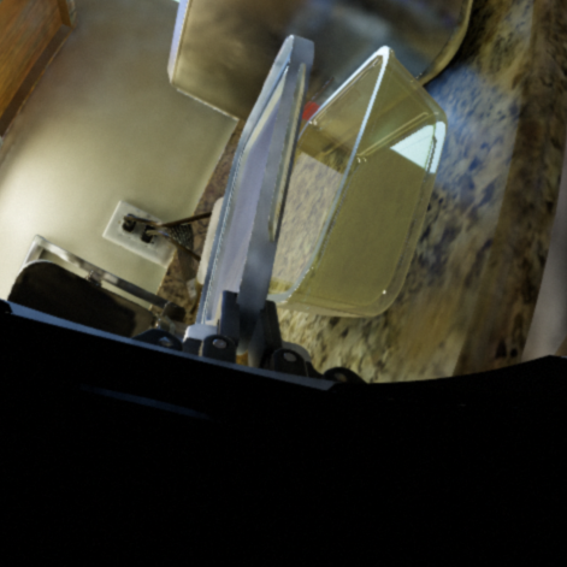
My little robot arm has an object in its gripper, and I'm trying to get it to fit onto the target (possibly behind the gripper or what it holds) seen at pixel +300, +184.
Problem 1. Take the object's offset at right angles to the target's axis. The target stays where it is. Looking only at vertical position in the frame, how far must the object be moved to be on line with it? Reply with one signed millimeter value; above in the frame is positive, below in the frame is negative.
+30 mm
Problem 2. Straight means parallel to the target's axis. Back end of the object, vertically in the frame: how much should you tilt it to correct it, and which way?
11°, up
